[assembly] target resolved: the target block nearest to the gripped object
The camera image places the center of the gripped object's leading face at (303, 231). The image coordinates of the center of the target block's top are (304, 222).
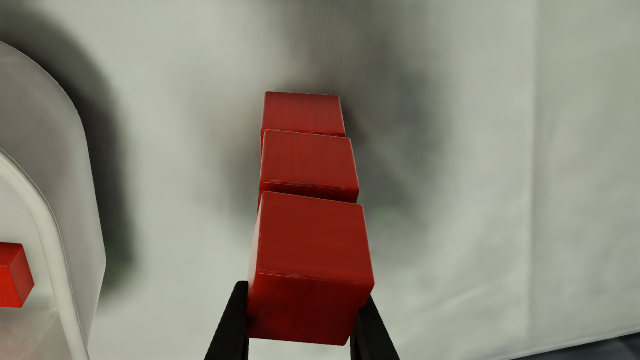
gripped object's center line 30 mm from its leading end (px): (304, 310)
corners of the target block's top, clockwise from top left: (259, 179), (361, 188), (343, 259), (252, 252)
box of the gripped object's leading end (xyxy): [249, 188, 363, 266]
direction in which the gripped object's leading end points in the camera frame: [-0.04, -0.65, 0.76]
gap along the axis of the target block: 2.6 mm
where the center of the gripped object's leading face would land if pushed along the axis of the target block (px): (303, 225)

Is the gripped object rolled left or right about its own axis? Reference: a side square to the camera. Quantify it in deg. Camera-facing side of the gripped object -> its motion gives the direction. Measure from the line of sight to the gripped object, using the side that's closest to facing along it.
right, 12°

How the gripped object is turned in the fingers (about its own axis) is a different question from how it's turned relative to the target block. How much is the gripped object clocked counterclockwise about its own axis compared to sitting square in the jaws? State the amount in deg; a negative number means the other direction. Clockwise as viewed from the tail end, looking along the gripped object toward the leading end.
-10

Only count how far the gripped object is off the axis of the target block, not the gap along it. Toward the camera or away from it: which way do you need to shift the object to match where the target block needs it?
Toward

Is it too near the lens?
No

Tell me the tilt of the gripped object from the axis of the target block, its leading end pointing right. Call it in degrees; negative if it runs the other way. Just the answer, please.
1

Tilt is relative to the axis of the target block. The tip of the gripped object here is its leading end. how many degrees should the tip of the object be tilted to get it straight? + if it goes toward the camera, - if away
-4°

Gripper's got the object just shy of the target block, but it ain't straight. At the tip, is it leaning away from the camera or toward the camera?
Toward

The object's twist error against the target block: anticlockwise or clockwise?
The twist error is clockwise.
